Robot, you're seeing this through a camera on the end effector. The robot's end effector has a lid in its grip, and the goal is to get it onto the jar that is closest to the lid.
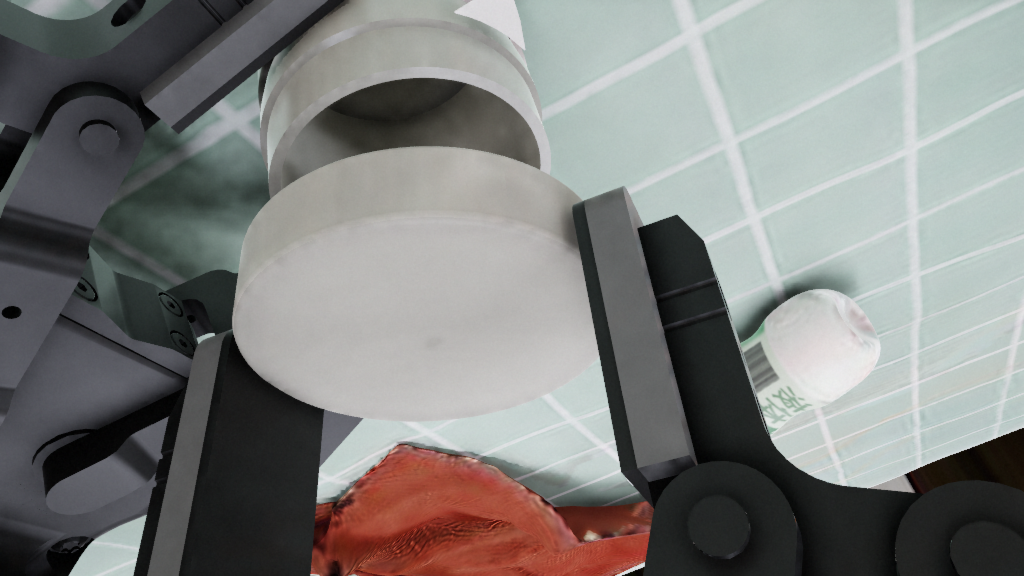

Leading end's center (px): (429, 276)
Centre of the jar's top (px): (415, 186)
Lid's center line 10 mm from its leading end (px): (431, 332)
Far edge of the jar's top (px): (432, 273)
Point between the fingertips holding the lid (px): (430, 319)
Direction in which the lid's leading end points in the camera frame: [-0.10, -0.81, 0.58]
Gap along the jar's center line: 18.5 mm
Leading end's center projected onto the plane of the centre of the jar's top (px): (412, 189)

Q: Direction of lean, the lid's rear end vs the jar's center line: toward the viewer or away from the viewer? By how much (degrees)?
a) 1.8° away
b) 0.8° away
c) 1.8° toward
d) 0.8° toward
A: a

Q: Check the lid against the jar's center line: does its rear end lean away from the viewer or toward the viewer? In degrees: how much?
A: Away, 1.8°

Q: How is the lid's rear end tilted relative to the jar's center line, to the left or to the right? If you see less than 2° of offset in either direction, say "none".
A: Left

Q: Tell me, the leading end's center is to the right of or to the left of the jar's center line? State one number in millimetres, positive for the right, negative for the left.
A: -0.6

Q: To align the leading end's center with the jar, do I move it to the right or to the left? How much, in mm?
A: Right, 0.6 mm

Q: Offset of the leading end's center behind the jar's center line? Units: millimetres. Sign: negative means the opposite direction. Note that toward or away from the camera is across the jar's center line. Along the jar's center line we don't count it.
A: 0.6
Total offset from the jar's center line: 0.8 mm
